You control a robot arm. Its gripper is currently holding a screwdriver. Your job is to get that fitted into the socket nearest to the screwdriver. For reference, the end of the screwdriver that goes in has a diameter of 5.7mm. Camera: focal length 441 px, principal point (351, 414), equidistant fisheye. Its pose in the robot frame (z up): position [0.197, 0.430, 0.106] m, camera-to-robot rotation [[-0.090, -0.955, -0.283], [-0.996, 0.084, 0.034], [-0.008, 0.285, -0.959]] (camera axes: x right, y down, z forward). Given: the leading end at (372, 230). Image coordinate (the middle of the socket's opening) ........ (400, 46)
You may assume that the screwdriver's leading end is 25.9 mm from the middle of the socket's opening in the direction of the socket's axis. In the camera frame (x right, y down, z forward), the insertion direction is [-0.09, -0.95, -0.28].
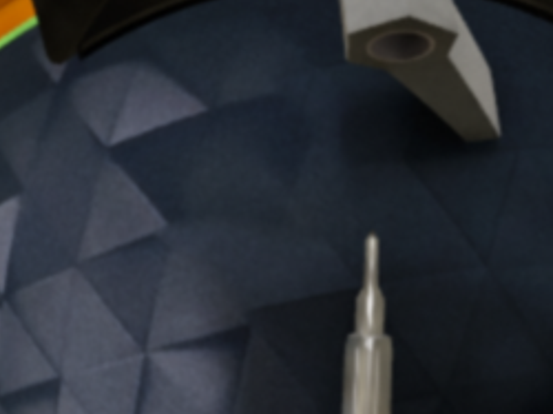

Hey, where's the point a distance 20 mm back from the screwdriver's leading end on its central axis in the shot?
(367, 368)
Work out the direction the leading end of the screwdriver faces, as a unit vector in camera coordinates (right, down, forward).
[0.03, -0.96, -0.27]
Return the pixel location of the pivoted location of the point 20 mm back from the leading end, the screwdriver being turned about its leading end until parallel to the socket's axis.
(384, 367)
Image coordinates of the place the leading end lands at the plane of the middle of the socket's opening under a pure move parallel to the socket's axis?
(355, 70)
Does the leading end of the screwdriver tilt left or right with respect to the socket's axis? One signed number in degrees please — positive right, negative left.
7
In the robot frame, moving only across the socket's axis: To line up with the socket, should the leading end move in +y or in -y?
-y
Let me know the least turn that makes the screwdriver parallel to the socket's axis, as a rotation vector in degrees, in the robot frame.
[0, -1, 7]
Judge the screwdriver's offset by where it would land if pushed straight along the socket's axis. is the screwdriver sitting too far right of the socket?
no
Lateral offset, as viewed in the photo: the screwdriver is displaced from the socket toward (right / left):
Left
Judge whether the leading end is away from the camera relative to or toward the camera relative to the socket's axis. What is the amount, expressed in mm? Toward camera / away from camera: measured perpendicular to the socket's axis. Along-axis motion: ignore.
Away, 6 mm
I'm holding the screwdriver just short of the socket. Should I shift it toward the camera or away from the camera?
I should shift it toward the camera.
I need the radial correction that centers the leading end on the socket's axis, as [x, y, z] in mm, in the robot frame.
[0.0, -6.0, 6.8]
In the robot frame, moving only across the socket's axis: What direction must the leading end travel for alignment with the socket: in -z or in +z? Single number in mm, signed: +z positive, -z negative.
7
